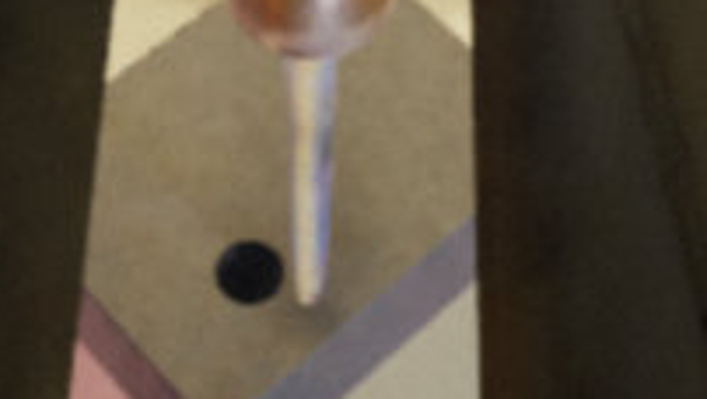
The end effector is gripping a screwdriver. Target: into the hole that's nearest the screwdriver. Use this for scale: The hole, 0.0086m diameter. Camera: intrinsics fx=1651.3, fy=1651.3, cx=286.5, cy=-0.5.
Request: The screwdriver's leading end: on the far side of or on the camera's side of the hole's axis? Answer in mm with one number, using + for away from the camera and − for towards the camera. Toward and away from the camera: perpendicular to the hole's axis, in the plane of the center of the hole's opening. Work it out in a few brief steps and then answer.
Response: Leading end at [308, 288], hole at [249, 272]
Gap along the axis ≈ 1.5 mm
Pushed straight in, it lands at [308, 293]
Its miss has a component of 21.0 px towards the camera
Scale that way ≈ 7.51 px/mm
Offset = 21.0 / 7.51 = 2.8 mm
Answer: -2.8

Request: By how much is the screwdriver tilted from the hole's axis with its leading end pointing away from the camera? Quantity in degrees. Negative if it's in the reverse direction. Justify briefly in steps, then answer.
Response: If it were straight, the screwdriver would be seen about 24° from end-on
It's seen about 19° from end-on
Its rear end leans 24 - 19 = 5° towards the camera, so its leading end points away from the camera
Answer: 5

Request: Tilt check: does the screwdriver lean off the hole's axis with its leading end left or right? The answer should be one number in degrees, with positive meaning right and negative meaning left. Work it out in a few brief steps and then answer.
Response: Leading end at [308, 288]
50 mm back along its center line: [310, 116]
If it were straight, that would be at [317, 80]
The difference has a component of 7.5 px left
At about 10.35 px/mm, that's 7.5 / 10.35 = 0.7 mm
Its rear end leans asin(0.7 / 50) = 1° that way, so its leading end points right
Answer: 1

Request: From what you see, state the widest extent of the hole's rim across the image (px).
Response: 69

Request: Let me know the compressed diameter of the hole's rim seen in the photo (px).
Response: 64

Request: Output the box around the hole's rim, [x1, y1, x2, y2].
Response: [214, 240, 283, 304]

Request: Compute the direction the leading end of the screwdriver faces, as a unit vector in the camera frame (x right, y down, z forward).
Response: [0.01, 0.48, 0.88]
